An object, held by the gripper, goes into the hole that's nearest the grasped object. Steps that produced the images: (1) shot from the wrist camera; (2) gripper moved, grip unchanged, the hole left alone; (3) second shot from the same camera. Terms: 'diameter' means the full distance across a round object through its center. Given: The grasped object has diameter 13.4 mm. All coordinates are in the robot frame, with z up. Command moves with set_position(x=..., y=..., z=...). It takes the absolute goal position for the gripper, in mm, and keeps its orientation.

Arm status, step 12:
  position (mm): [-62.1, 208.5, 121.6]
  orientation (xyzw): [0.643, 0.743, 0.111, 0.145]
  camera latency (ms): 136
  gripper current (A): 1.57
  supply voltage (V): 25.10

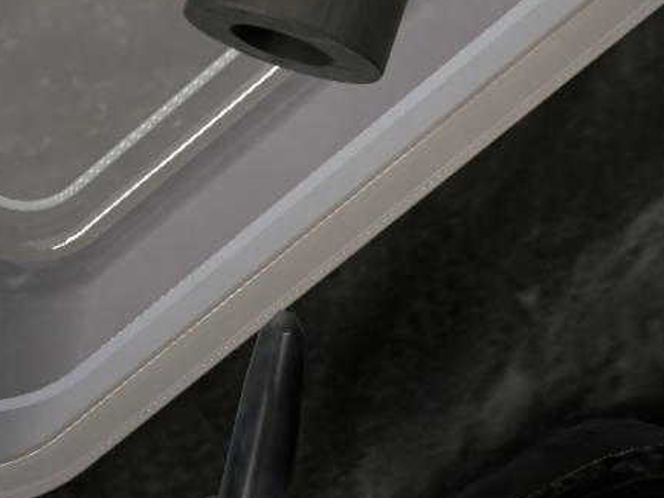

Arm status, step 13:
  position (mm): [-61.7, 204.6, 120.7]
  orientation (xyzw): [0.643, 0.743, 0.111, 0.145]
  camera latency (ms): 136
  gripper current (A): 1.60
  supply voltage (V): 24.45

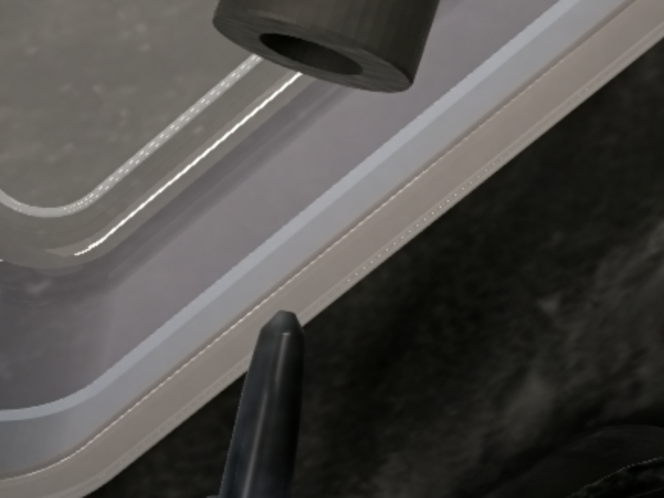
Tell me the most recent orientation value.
[0.643, 0.743, 0.111, 0.145]

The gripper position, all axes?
[-61.7, 204.6, 120.7]

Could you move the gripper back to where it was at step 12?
set_position(x=-62.1, y=208.5, z=121.6)
